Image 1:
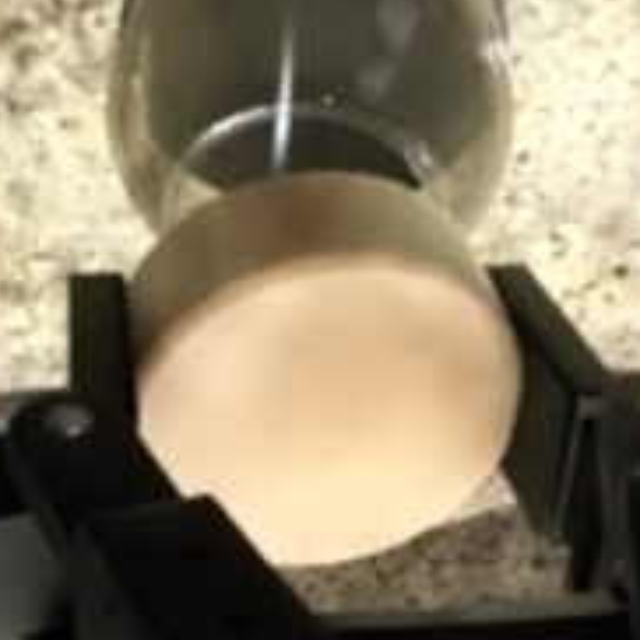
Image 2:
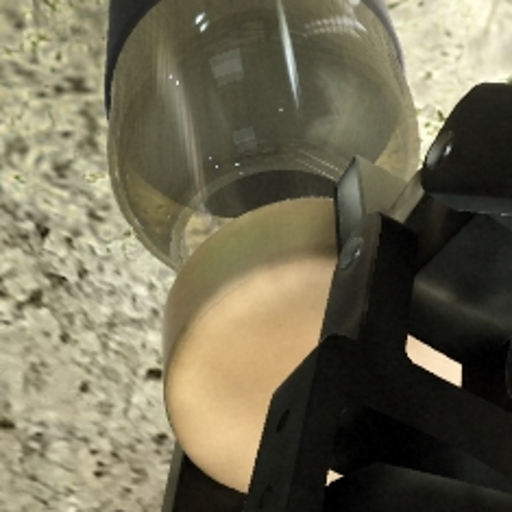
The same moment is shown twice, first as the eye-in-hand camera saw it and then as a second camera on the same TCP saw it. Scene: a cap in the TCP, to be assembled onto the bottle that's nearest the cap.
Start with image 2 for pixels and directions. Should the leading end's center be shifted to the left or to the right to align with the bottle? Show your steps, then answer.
Leading end at (303, 320), bottle at (278, 248)
Gap along the axis ≈ 19.2 mm
Pushed straight on, it lands at (291, 250)
Its miss has a component of 12.8 px to the right
Scale that way ≈ 5.2 px/mm
Offset = 12.8 / 5.2 = 2.5 mm
Answer: left
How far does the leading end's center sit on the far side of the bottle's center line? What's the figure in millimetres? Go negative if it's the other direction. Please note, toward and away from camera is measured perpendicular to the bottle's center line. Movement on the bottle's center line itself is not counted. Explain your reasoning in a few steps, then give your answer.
Image 2: leading end at (303, 320), bottle at (278, 248)
Image 1: leading end at (301, 327), bottle at (302, 227)
Let g be the gap along the axis, d the offset away from image 2's camera, and s the offset to the right in image 2
s ≈ 2.5 mm
In image 2 it looks 13.4 mm out along the axis: 0.66 g + 0.75 d - 0.01 s = 13.4
In image 1 it looks 0.7 mm across the axis (right is positive): -0.8 d + 0.6 s = 0.7
Solving: g = 19.2 mm, d = 1.0 mm
Answer: +1.0
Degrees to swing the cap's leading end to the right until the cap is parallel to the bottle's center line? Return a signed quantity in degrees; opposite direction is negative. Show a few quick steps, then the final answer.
Leading end at (303, 320)
10 mm back along its center line: (312, 352)
If it were straight, that would be at (309, 361)
The difference has a component of 3.6 px to the right
At about 5.87 px/mm, that's 3.6 / 5.87 = 0.6 mm
Its tail end leans asin(0.6 / 10) = 3° that way, so its leading end points to the left
Answer: +3
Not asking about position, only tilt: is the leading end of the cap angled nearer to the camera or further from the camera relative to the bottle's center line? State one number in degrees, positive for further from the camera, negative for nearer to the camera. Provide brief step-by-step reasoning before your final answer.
Leading end at (303, 320)
10 mm back along its center line: (312, 352)
If it were straight, that would be at (309, 361)
The difference has a component of 7.9 px nearer to the camera
At about 3.94 px/mm, that's 7.9 / 3.94 = 2.0 mm
Its tail end leans asin(2.0 / 10) = 12° that way, so its leading end points further from the camera
Answer: +12
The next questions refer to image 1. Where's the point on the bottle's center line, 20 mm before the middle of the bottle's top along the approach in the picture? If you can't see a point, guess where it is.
(296, 315)
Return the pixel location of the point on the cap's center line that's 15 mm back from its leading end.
(319, 398)
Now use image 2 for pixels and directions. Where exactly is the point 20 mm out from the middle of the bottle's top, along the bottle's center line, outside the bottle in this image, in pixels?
(289, 322)
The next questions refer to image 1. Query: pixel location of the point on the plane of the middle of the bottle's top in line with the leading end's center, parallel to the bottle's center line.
(306, 241)
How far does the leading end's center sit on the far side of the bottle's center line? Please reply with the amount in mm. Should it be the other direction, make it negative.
+2.6
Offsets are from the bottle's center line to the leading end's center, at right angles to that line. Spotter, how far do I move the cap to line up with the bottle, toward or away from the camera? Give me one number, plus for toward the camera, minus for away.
+2.6 mm
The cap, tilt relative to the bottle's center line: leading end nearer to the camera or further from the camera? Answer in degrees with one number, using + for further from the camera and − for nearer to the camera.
+4
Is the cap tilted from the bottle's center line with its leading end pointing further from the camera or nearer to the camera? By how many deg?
further, 4°
